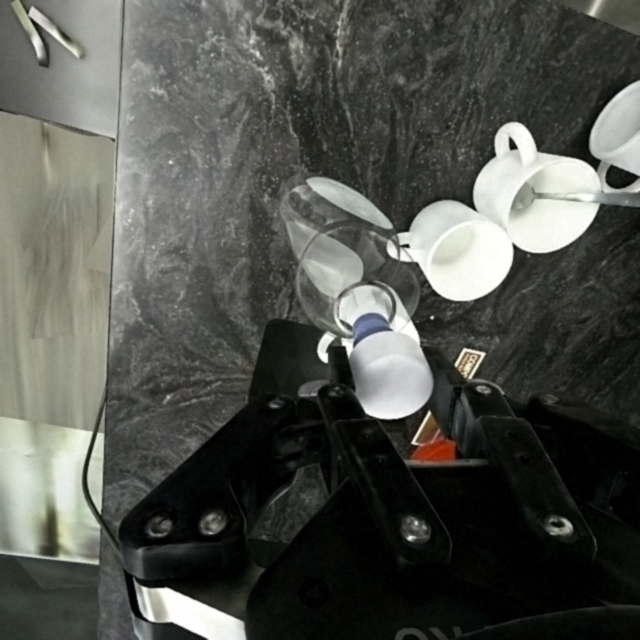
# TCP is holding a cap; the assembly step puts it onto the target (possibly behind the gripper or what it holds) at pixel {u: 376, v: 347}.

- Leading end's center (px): (385, 363)
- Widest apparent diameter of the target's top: 48 px
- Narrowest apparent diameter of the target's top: 39 px
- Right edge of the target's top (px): (399, 340)
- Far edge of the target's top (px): (382, 365)
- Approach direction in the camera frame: [-0.04, -0.50, 0.87]
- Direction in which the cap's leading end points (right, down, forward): [-0.05, -0.49, 0.87]
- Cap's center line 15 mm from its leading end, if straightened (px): (392, 386)
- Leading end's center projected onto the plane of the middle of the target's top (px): (381, 351)
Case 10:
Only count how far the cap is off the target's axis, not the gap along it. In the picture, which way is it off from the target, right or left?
right
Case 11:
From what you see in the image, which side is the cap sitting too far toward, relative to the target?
The right
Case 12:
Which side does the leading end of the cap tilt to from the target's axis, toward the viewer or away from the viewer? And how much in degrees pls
0 degrees
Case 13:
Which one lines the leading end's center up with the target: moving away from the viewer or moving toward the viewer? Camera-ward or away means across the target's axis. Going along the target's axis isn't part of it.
Toward
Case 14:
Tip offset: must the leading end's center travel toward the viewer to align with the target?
Yes
